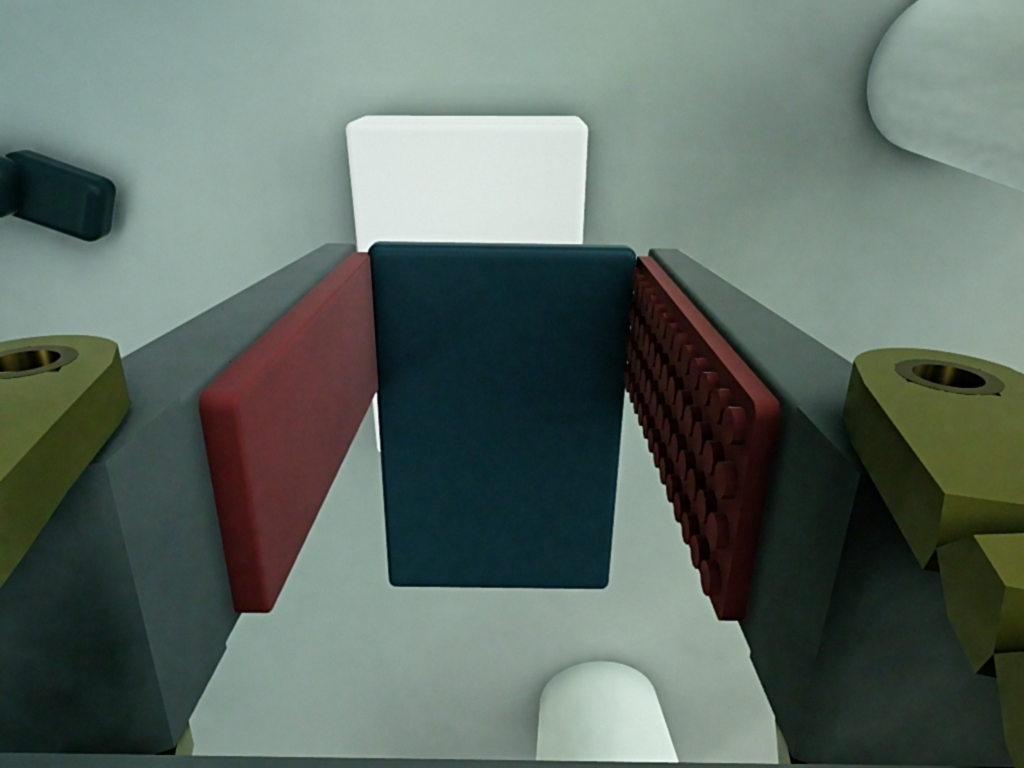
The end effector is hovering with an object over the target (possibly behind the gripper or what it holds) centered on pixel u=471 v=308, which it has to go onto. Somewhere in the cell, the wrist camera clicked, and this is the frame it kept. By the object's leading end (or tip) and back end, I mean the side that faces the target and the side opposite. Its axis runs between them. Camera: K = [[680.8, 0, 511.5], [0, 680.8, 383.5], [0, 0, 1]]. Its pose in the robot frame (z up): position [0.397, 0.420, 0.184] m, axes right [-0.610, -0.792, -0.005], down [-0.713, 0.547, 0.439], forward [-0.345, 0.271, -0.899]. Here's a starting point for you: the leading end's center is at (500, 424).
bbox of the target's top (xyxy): [344, 124, 588, 455]
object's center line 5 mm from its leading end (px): (500, 437)
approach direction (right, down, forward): [0.00, -0.44, 0.90]
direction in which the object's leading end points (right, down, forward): [0.00, -0.38, 0.93]
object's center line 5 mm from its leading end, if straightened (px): (500, 439)
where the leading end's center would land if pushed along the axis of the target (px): (506, 266)

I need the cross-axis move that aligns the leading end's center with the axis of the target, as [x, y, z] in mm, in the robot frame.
[-3.6, 16.6, 0.0]

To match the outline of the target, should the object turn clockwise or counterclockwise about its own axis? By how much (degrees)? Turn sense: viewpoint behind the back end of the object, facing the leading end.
1° counterclockwise

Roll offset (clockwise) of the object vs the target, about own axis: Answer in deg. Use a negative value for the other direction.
1

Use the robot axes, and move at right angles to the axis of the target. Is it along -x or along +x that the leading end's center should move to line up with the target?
-x

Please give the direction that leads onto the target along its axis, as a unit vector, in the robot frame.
[0.00, 0.00, -1.00]

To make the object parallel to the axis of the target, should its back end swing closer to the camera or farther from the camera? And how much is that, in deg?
4° farther

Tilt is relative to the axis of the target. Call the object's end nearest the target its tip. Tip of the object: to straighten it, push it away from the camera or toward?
Toward

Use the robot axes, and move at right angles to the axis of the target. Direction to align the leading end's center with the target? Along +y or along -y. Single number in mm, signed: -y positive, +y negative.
-16.6

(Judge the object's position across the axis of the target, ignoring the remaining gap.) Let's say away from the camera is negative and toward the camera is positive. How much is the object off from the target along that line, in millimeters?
+14.2 mm

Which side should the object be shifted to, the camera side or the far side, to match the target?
The far side, 14.2 mm.

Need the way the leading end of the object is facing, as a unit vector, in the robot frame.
[-0.05, 0.04, -1.00]
